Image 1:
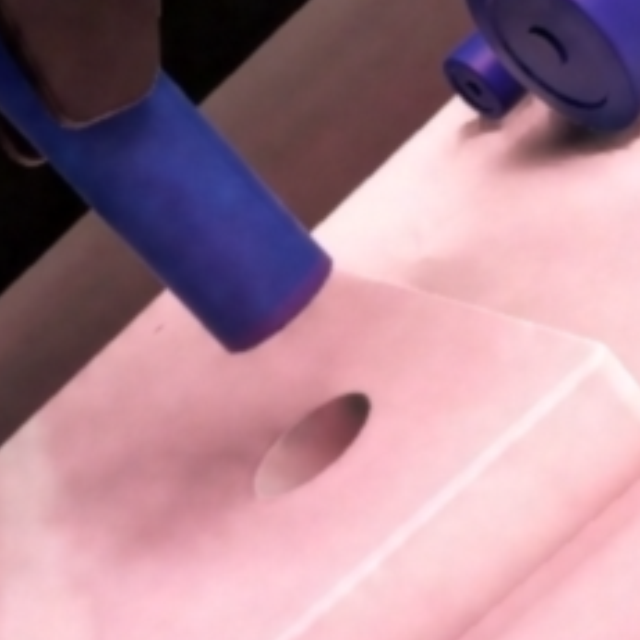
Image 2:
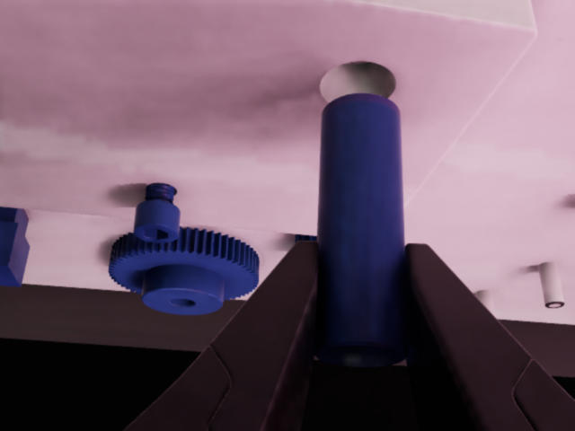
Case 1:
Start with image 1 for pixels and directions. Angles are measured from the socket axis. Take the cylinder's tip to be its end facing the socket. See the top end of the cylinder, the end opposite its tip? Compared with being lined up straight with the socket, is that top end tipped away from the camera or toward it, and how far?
Away from the camera, 2 degrees.

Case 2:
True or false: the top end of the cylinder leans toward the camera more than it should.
False

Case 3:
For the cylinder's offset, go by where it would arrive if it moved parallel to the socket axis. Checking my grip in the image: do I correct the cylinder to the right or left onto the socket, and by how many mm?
Left, 8.0 mm

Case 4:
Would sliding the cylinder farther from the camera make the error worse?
Yes

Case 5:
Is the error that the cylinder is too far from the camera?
Yes
